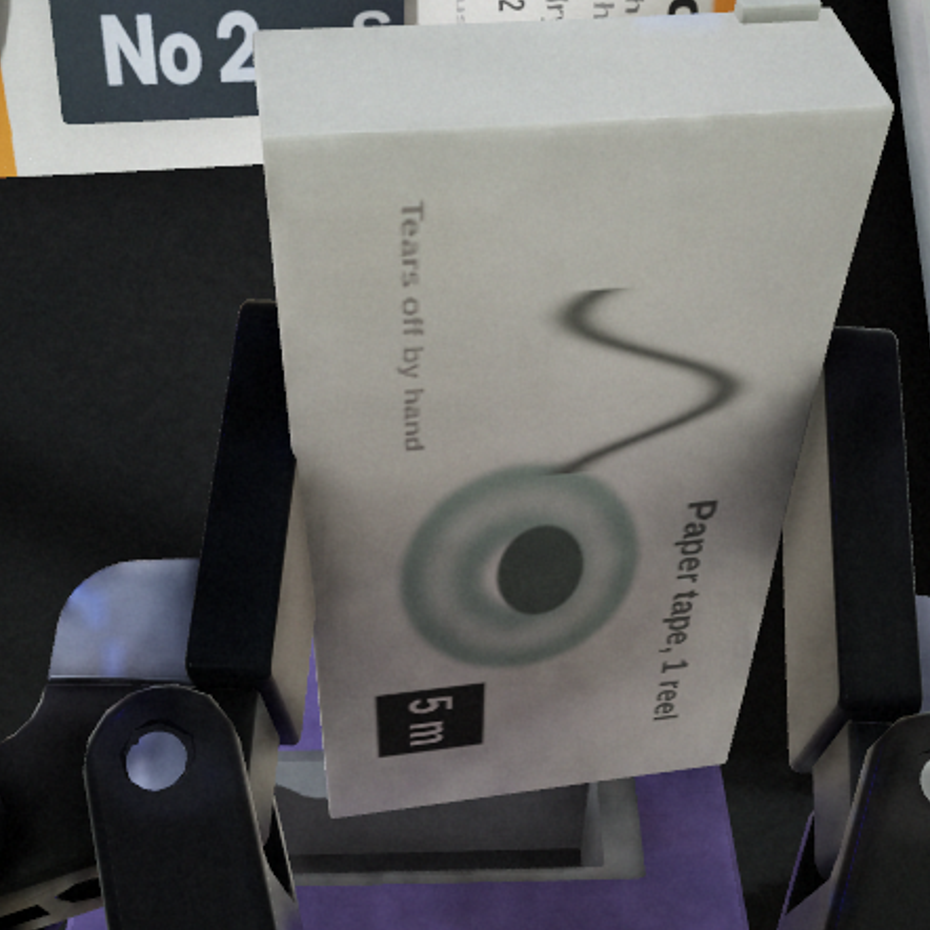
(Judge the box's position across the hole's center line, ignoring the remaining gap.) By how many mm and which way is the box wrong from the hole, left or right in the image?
13.7 mm right
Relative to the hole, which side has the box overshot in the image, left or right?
Right
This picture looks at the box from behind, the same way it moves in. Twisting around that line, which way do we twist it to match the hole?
Clockwise.
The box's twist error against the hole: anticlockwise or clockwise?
The twist error is anticlockwise.
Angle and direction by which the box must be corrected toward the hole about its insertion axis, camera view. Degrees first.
8° clockwise
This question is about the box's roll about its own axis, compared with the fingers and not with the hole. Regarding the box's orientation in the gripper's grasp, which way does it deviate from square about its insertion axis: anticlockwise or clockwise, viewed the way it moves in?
Anticlockwise
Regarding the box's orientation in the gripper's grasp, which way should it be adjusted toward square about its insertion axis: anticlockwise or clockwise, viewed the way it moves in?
Clockwise
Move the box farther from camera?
Yes
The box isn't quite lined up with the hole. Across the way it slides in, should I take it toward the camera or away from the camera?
away
